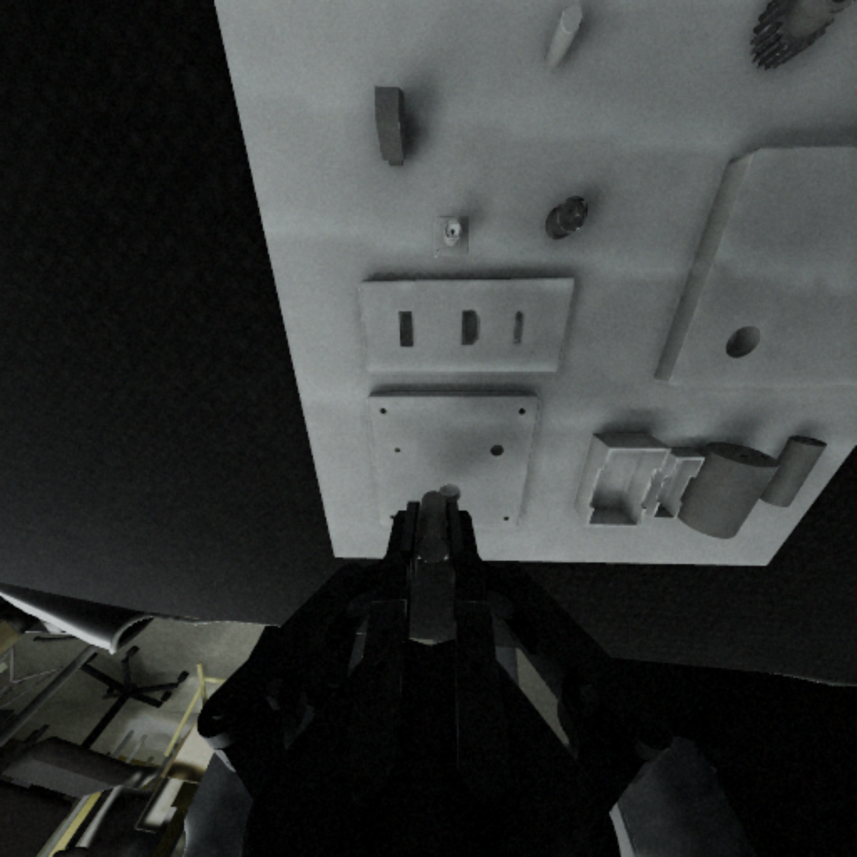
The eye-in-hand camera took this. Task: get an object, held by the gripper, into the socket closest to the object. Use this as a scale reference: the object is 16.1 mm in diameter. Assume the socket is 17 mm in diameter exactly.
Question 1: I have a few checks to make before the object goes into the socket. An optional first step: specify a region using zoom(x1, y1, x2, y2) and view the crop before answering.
zoom(360, 420, 550, 610)
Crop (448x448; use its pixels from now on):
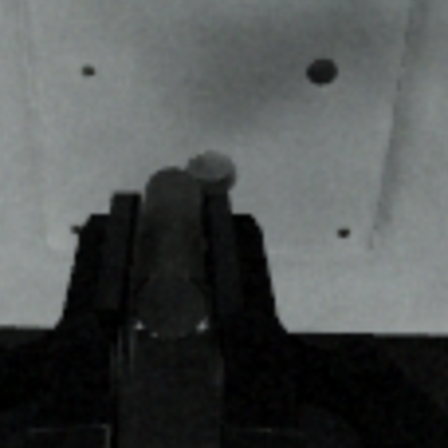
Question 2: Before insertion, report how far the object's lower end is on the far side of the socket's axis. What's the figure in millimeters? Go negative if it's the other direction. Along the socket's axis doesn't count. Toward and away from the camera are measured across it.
-10
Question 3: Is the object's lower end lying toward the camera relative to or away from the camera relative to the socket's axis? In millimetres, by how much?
Toward, 10 mm
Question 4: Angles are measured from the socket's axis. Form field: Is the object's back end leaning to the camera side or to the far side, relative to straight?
The back end leans 12° to the camera side.
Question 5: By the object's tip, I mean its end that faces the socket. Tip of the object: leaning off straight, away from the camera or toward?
Away
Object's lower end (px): [172, 193]
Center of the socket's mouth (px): [211, 174]
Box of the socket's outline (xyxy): [184, 152, 238, 195]
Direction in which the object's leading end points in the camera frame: [0.03, -0.22, 0.98]
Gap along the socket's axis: 21 mm
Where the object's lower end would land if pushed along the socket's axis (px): [173, 148]
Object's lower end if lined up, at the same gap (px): [214, 220]
